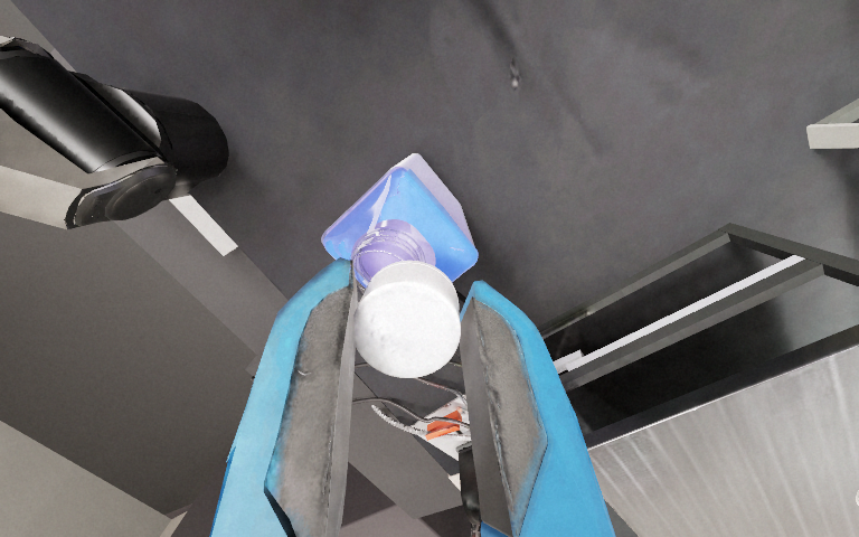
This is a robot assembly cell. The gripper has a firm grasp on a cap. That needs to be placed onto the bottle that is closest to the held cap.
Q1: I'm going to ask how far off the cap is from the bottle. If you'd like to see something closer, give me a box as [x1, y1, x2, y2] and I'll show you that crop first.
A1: [290, 170, 530, 410]
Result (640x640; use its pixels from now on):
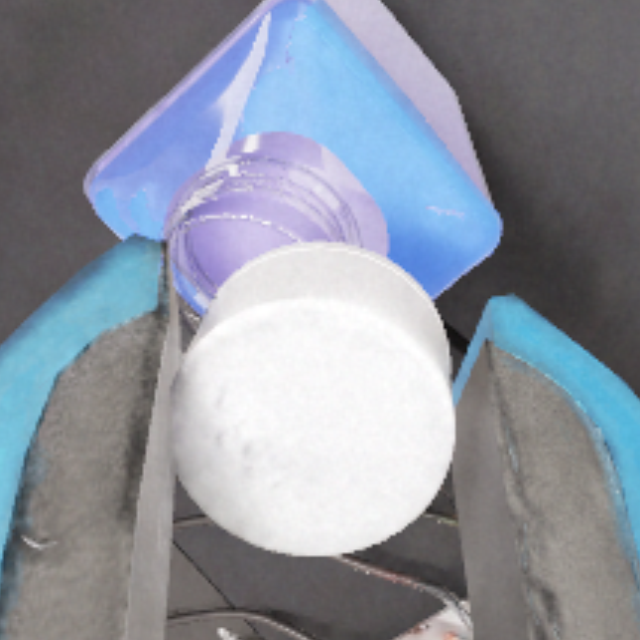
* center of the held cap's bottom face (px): (323, 362)
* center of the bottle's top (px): (241, 304)
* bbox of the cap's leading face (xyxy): [197, 241, 448, 471]
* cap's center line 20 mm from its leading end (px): (310, 425)
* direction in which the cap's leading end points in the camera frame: [0.02, -0.31, 0.95]
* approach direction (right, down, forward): [0.03, -0.42, 0.91]
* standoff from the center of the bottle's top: 8.8 mm
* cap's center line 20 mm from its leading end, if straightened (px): (310, 440)
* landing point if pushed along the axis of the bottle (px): (327, 334)
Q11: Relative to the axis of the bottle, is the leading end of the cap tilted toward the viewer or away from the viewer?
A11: away
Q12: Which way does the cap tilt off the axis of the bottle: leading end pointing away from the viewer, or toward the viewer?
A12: away
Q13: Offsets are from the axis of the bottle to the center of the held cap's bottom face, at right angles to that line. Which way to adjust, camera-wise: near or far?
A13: Near.
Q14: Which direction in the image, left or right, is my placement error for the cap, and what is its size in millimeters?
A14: Right, 15.5 mm
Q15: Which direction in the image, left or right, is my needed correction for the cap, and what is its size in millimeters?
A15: Left, 15.5 mm
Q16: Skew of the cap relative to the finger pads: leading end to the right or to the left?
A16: right
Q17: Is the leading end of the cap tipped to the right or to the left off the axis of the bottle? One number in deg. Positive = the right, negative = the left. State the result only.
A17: 2
